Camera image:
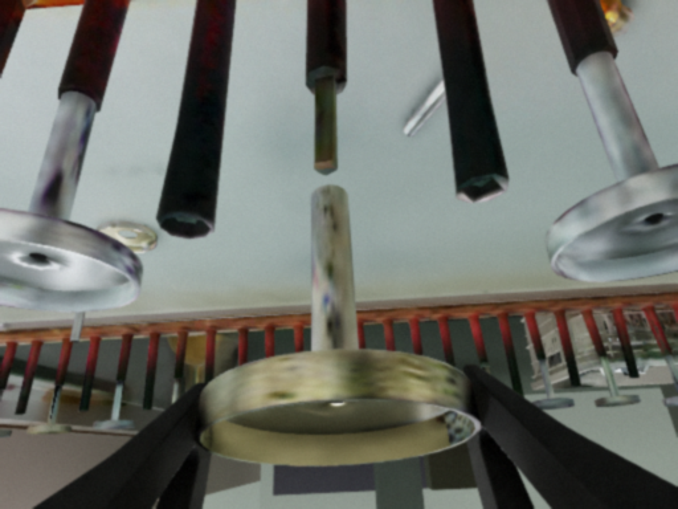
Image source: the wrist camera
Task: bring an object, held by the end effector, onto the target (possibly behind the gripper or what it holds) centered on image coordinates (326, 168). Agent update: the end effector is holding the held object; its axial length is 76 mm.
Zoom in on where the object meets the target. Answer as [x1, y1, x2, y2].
[280, 120, 420, 260]
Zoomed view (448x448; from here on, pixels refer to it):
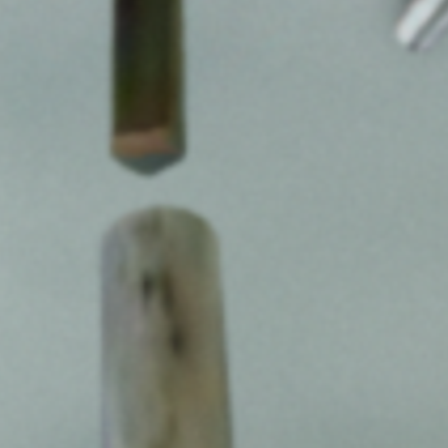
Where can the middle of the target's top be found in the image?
[148, 155]
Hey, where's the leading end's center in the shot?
[160, 248]
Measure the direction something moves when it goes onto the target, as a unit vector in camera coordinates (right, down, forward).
[-0.04, -0.91, 0.42]
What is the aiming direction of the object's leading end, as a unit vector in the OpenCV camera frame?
[-0.04, -0.82, 0.57]
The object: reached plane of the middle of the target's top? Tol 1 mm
no
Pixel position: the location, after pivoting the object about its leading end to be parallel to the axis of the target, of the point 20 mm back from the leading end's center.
[167, 423]
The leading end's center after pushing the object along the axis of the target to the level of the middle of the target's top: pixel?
[156, 153]
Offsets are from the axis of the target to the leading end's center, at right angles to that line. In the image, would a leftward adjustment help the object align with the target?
Yes
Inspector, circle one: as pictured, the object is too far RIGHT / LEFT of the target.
Right
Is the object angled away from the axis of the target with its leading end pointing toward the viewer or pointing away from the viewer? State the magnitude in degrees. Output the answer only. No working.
away, 10°
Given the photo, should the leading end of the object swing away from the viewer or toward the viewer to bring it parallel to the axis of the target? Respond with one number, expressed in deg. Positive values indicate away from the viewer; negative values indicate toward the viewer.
-10
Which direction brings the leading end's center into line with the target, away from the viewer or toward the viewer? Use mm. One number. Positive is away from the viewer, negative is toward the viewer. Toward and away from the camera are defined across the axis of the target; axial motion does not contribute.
0
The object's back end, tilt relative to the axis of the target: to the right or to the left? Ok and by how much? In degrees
0°
